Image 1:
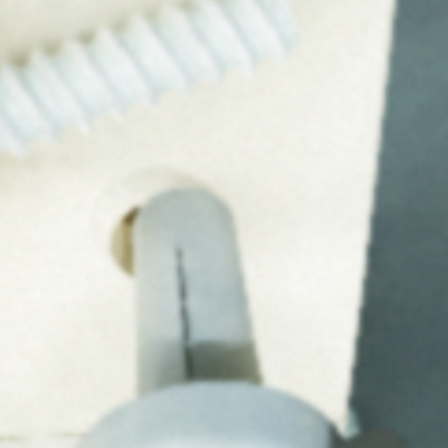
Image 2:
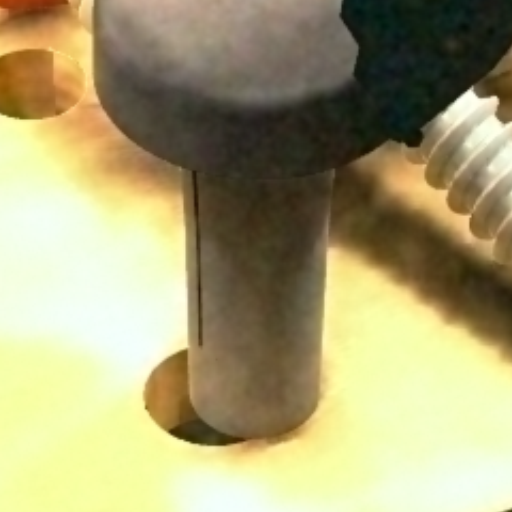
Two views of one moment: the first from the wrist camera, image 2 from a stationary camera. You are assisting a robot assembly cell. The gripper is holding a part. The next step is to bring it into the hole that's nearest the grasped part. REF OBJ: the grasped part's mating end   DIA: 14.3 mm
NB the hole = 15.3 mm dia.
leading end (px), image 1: (183, 226)
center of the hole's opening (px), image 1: (165, 243)
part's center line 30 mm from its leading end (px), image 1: (199, 384)
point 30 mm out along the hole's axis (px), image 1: (180, 402)
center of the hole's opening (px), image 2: (215, 393)
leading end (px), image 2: (254, 394)
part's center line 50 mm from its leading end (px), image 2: (258, 33)
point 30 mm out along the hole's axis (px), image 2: (213, 188)
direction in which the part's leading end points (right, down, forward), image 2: [-0.01, 0.70, 0.72]
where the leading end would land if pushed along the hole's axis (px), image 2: (254, 398)
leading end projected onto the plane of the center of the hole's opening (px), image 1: (183, 223)
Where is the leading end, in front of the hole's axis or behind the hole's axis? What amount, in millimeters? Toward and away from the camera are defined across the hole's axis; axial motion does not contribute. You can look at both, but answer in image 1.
in front, 3.3 mm
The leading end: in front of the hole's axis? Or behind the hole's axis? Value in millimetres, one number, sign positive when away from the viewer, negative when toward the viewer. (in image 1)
-3.3
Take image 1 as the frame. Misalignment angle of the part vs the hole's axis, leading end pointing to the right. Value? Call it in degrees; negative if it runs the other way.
+0.4
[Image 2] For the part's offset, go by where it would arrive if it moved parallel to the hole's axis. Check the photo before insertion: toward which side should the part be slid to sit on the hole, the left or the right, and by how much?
The left, 4.2 mm
